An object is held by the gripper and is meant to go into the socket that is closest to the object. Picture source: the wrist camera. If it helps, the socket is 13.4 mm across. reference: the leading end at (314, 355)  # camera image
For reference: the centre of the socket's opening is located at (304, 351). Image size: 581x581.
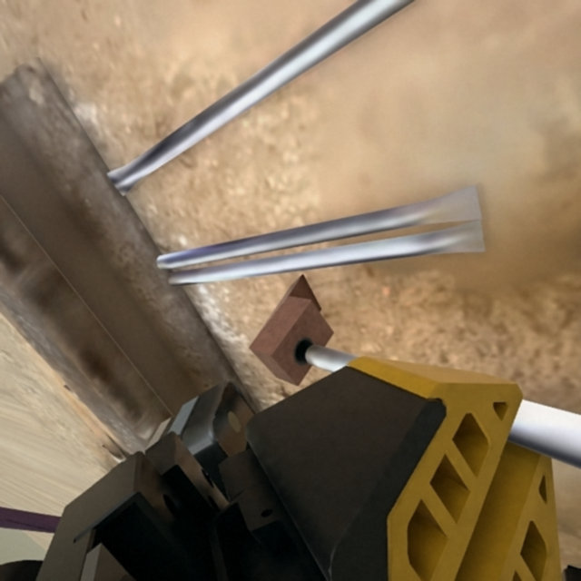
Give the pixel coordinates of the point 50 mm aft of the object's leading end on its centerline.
(363, 370)

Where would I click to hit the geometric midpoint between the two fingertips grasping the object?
(508, 403)

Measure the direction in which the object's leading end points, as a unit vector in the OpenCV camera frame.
[-0.36, 0.01, 0.93]

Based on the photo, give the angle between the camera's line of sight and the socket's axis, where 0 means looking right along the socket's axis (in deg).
46°

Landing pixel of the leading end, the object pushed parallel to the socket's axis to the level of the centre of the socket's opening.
(301, 350)

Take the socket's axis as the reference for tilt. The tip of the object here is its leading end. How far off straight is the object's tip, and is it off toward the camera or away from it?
21°, away from the camera

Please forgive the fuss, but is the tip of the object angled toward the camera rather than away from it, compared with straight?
No

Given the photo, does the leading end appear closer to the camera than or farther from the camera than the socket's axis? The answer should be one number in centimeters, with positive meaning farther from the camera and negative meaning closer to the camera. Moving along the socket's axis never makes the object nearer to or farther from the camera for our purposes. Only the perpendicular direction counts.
-0.21

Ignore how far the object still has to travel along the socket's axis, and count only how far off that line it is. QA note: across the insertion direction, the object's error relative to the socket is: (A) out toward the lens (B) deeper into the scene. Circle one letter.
A

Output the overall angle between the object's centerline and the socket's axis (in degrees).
21°
